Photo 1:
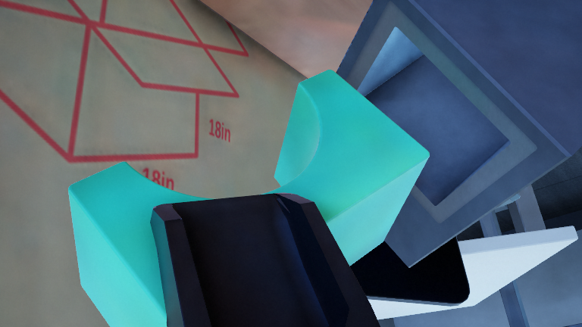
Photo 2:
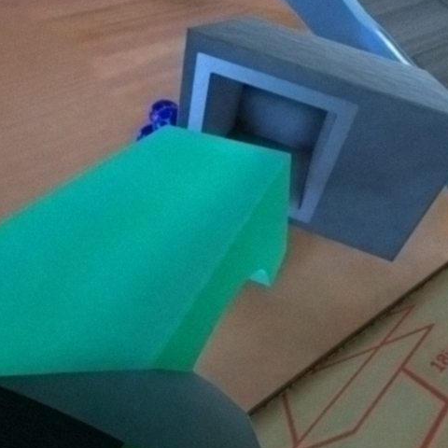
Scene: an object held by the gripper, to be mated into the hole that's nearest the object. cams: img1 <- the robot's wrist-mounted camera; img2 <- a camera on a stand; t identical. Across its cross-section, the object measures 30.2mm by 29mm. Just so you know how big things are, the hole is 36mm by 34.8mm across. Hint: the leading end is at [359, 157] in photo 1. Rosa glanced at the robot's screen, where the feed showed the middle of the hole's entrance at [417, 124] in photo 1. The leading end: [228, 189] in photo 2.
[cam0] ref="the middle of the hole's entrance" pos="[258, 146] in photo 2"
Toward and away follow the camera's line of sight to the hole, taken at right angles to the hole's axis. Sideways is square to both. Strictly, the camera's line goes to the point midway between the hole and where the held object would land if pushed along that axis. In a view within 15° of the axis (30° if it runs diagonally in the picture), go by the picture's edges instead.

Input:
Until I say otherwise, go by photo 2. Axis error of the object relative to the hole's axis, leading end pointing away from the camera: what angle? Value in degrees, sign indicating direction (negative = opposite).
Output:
-6
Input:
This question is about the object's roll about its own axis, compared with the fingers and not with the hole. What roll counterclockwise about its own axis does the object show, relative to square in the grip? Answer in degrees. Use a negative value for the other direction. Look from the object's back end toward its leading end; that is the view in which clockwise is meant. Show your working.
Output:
Across its leading end, its midline runs from [176, 173] to [288, 206]
Square in the fingers, that would run from [175, 166] to [287, 213]
So it's rolled about 8° counterclockwise
Final answer: 8
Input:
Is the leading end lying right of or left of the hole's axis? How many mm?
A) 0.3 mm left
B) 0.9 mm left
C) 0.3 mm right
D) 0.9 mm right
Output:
B
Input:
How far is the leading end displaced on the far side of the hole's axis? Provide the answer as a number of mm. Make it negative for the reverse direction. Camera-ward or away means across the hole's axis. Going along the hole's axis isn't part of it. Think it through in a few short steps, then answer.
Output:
Photo 2: leading end at [228, 189], hole at [258, 146]
Photo 1: leading end at [359, 157], hole at [417, 124]
Let g be the gap along the axis, d the offset away from photo 2's camera, and s the offset to the right in photo 2
s ≈ -0.9 mm
In photo 2 it looks 12.2 mm out along the axis: 0.54 g + 0.84 d + 0.01 s = 12.2
In photo 1 it looks 14.3 mm out along the axis: 0.79 g - 0.07 d + 0.61 s = 14.3
Solving: g = 19.0 mm, d = 2.3 mm
Final answer: 2.3
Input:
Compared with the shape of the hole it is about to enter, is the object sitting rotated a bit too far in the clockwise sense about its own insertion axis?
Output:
No
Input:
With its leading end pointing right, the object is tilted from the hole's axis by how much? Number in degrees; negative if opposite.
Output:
7
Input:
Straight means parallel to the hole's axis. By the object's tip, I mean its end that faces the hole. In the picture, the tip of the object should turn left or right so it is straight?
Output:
left
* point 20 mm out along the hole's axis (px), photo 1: [360, 168]
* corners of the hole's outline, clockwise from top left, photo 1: [395, 25], [511, 142], [435, 206], [345, 110]
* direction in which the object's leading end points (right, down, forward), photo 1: [0.73, -0.40, 0.55]
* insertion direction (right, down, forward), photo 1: [0.73, -0.53, 0.44]
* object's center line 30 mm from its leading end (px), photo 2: [123, 313]
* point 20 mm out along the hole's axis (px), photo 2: [234, 187]
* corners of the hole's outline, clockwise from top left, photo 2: [210, 71], [338, 114], [299, 210], [194, 171]
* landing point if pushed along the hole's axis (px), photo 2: [252, 150]
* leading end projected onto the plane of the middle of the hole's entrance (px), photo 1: [413, 115]
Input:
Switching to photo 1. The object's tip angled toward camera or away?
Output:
away
